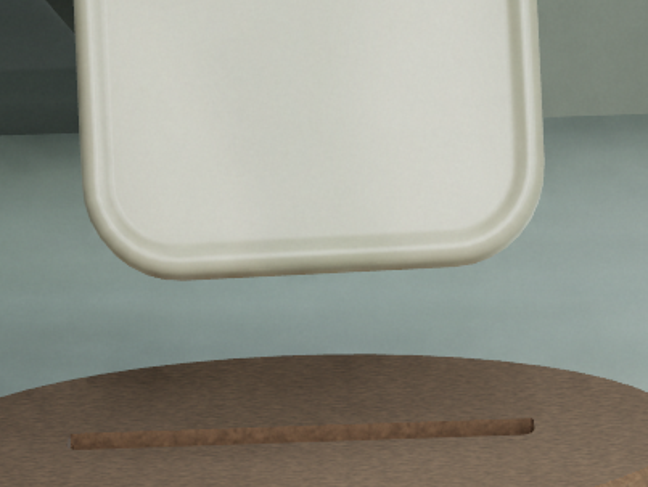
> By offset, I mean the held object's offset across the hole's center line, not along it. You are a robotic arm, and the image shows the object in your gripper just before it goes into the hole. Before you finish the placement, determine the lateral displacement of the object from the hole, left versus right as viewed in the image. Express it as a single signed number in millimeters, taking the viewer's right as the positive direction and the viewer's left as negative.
+2 mm

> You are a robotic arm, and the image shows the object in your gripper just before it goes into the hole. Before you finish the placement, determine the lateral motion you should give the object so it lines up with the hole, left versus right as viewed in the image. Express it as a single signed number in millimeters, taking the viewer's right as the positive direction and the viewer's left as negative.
-2 mm

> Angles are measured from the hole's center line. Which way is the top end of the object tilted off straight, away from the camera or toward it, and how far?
Away from the camera, 14 degrees

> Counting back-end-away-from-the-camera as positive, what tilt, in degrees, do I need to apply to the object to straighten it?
-14 degrees

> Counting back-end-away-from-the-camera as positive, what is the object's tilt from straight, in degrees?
14 degrees

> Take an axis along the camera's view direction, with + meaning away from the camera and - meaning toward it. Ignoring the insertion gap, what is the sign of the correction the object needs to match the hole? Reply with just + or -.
+

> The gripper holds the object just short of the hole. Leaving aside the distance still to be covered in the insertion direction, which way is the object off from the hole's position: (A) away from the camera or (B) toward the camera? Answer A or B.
B
